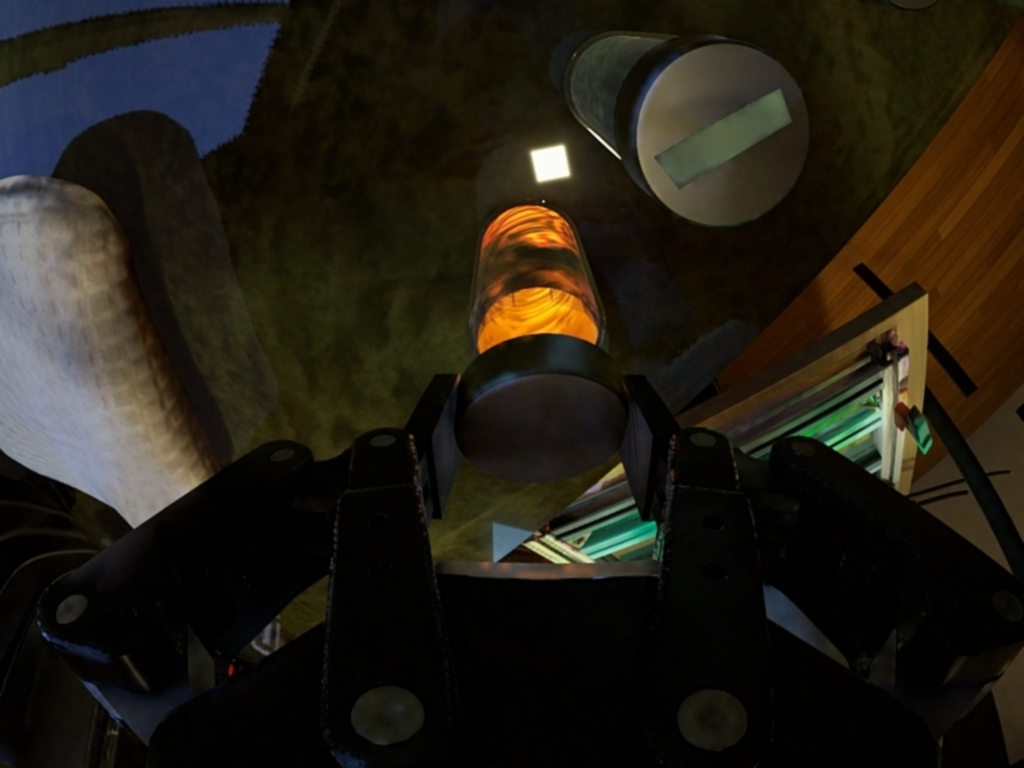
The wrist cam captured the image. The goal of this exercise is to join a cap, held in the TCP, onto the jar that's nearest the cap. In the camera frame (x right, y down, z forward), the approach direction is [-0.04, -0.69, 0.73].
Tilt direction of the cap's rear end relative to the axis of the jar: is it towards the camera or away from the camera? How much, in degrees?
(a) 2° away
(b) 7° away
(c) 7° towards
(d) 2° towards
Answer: a

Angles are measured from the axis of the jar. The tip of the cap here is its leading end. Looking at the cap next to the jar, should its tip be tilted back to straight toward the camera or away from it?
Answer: Its tip should be tilted back away from the camera.

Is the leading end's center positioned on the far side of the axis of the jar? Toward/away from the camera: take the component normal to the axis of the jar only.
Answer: yes

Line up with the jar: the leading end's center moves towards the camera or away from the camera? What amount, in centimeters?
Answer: towards, 0.46 cm

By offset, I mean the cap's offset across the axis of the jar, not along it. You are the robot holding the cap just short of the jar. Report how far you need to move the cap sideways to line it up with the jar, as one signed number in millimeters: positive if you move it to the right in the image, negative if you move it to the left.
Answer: +1.2 mm

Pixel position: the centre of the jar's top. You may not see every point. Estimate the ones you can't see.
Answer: (540, 358)

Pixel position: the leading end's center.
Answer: (540, 399)

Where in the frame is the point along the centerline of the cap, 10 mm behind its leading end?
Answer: (543, 428)

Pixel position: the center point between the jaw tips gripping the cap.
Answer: (542, 405)

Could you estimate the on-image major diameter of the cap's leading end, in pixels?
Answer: 169 px

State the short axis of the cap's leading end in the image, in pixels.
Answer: 116 px

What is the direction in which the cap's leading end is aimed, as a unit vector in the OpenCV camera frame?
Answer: [-0.04, -0.72, 0.70]

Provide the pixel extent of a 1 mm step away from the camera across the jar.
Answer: 2.7

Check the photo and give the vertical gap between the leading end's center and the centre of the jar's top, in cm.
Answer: 1.10 cm

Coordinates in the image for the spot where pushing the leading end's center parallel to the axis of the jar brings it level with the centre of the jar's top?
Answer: (537, 371)
